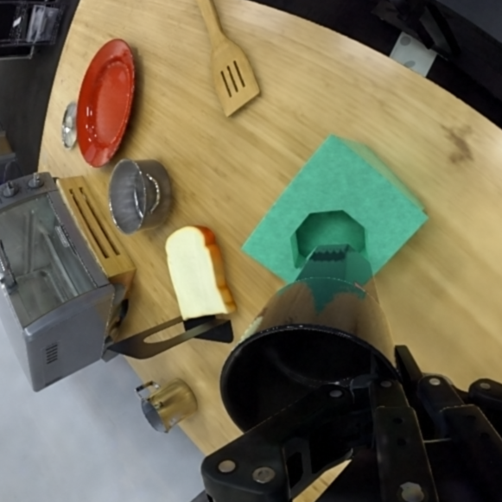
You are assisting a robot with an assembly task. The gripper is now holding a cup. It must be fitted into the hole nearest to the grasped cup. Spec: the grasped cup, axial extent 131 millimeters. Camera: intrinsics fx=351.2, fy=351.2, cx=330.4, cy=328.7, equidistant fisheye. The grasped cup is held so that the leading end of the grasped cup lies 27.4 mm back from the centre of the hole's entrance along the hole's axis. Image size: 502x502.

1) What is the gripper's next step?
Swing the cup's rear end 5° right, pivoting on its leading end. Shift the cup 4 mm left and 13 mm closer to the camera. Then guide it straight in.
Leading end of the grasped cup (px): (335, 277)
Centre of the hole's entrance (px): (330, 248)
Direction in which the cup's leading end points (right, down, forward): [0.09, -0.52, 0.85]
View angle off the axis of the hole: 18°
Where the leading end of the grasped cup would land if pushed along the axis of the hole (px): (335, 264)
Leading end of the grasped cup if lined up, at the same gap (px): (330, 260)
